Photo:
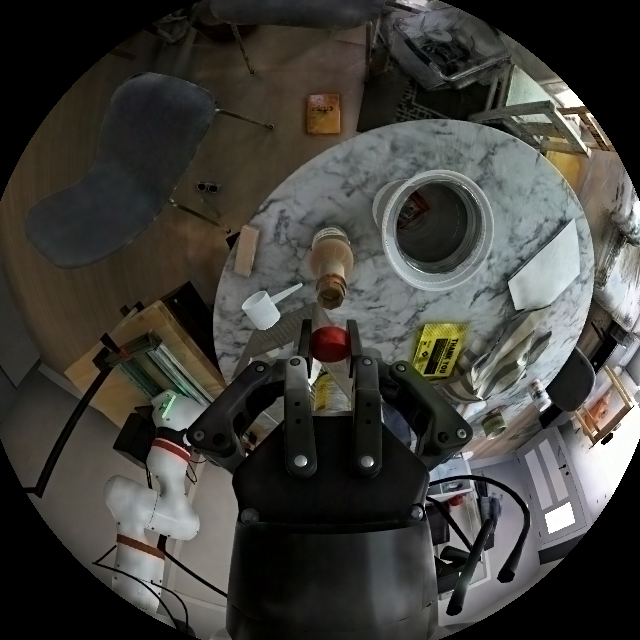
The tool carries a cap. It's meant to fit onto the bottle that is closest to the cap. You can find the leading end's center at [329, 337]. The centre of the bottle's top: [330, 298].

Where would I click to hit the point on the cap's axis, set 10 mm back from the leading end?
[329, 349]
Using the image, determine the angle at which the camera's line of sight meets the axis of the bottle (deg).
29.9
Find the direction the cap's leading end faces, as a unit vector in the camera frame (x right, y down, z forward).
[0.04, -0.75, 0.66]
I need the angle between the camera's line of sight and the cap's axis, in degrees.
52.6
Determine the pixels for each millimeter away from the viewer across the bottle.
1.1
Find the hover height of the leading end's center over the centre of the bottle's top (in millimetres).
36.4
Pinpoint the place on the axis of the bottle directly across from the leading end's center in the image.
[329, 326]
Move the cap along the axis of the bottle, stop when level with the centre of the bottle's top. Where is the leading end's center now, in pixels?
[329, 308]
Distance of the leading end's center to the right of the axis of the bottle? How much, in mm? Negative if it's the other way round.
-0.2
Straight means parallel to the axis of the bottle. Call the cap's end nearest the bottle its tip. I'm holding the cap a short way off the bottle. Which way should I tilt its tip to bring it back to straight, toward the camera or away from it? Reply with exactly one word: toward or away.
away
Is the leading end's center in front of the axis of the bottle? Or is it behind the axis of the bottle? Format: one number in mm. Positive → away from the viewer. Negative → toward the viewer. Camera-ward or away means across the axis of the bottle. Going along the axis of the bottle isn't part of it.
9.4
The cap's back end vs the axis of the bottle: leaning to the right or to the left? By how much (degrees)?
0.2 deg left
